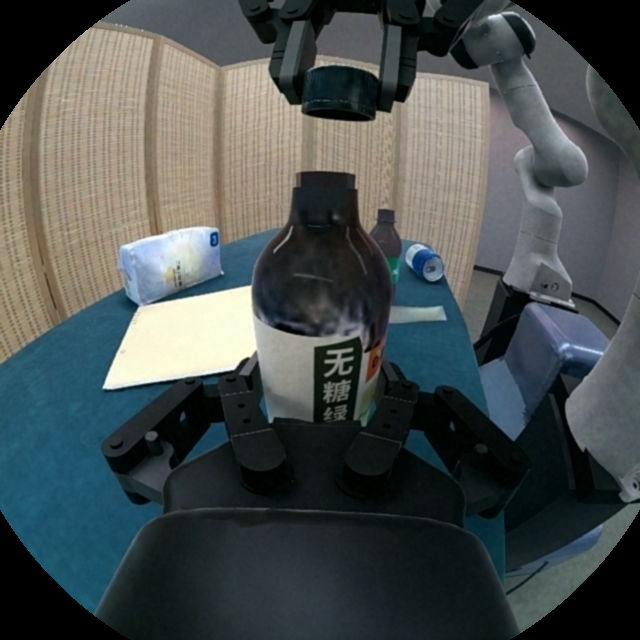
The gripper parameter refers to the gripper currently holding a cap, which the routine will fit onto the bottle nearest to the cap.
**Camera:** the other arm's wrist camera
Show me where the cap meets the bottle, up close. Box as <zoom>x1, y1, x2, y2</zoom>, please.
<zoom>250, 40, 400, 190</zoom>
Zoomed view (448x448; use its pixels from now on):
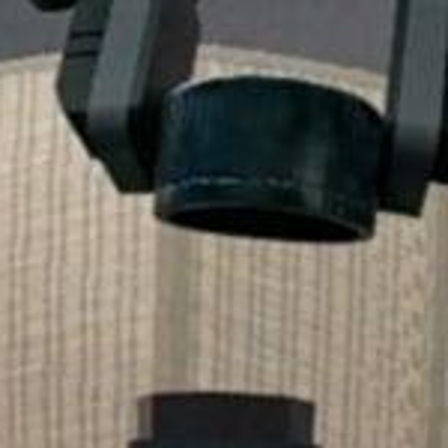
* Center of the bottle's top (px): (226, 397)
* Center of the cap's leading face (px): (263, 225)
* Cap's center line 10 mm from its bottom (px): (269, 161)
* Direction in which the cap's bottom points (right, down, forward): [-0.08, 0.81, 0.58]
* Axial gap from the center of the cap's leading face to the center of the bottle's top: 25.6 mm
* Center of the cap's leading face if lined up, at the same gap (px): (232, 226)
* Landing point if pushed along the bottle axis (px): (257, 398)
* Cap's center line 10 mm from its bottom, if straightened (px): (265, 163)

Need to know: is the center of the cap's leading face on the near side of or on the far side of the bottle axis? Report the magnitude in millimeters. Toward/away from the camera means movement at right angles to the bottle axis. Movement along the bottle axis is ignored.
Unclear from this view: somewhere between 19.0 mm to the near side and 5.0 mm to the far side. A closer look or another angle would help.

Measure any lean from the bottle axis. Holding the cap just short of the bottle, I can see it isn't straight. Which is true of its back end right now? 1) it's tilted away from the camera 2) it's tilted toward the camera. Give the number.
2

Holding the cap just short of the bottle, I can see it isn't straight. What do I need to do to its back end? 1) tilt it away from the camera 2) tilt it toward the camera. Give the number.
1

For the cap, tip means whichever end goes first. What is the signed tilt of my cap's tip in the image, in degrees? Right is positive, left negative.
-3°
